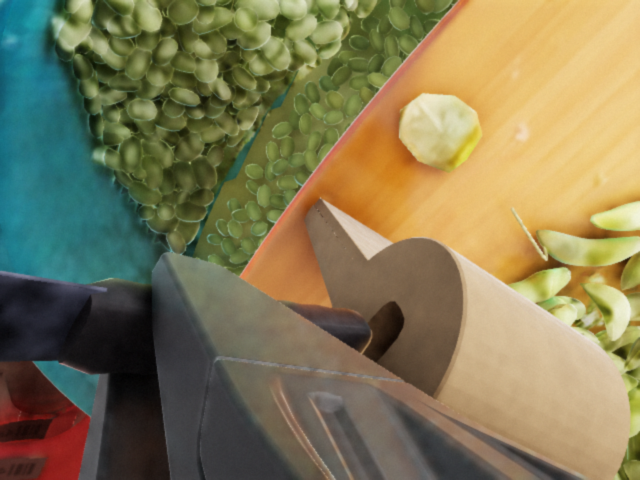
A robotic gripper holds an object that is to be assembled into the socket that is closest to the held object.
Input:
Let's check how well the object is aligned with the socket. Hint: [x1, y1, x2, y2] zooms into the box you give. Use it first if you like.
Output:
[310, 240, 460, 390]
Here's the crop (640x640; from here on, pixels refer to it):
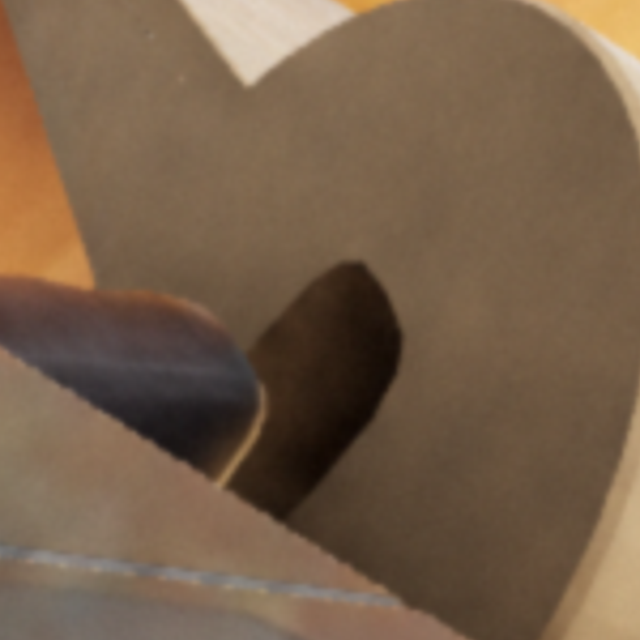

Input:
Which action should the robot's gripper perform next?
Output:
Tilt the object's back end 14 degrees toward the top of the picture and 21 degrees further from the camera, pivoting on its leading end. Shift the object 2.9 mm toward the top of the picture and 1.4 mm nearer to the camera. Then push it straight in.
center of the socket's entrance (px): (283, 412)
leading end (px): (205, 438)
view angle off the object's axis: 39 degrees
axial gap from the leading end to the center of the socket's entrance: 2.5 mm
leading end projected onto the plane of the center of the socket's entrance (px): (243, 457)
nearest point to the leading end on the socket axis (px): (245, 393)
